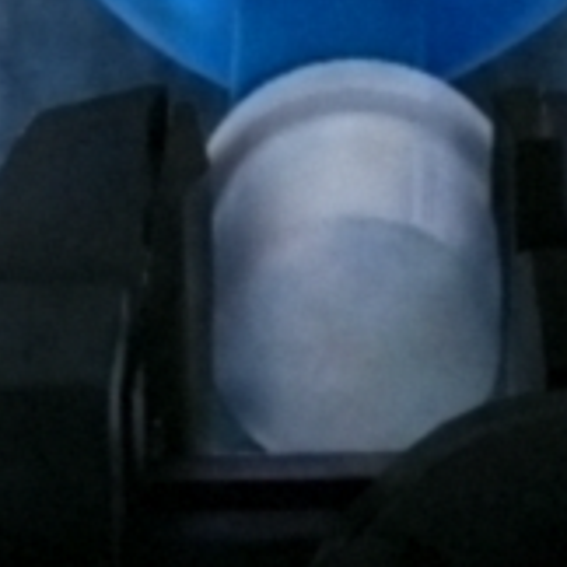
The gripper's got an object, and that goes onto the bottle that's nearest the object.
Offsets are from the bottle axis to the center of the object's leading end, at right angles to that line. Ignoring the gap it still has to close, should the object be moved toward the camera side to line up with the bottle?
Yes
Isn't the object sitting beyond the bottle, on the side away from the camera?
Yes
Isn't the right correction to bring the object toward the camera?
Yes
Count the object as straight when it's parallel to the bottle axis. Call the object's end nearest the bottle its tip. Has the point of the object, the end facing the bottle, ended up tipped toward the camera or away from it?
Away from it
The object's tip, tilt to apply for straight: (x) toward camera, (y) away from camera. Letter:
x
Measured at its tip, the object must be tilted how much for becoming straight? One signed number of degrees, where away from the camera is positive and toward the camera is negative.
-25°
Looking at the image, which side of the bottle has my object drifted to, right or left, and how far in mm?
Right, 2.4 mm
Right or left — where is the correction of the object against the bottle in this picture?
Left
